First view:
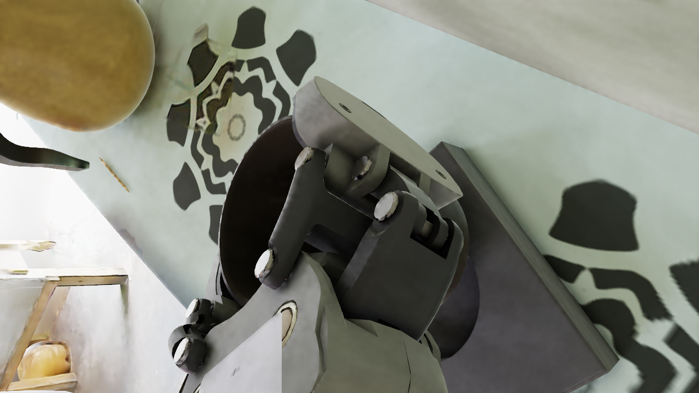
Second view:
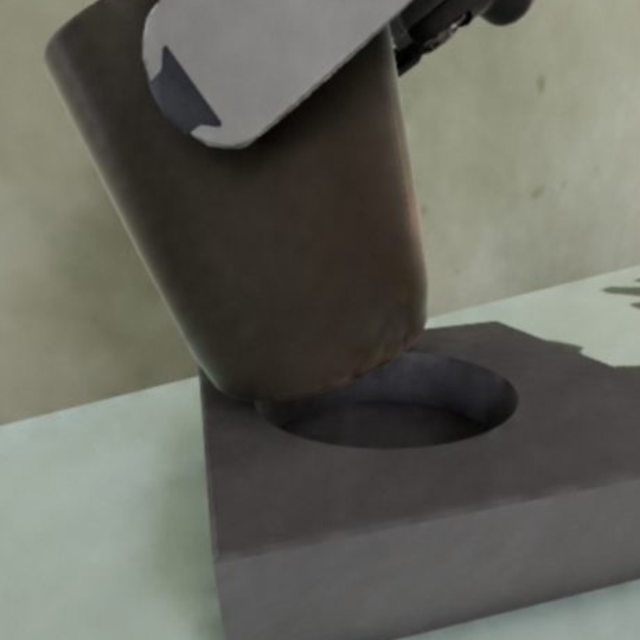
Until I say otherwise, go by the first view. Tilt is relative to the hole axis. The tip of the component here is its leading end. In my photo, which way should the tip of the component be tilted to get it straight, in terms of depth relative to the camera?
Away from the camera
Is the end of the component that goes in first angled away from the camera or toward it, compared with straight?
toward
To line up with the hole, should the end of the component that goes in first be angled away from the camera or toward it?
away
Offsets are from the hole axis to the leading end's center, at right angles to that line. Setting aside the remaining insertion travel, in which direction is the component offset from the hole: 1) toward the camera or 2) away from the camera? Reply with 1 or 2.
1
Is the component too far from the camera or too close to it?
Too close to the camera, by 9 mm.
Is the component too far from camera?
No
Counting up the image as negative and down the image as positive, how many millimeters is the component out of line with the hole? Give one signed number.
-20 mm
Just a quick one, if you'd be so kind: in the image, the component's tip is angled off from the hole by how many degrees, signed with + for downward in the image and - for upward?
+12°
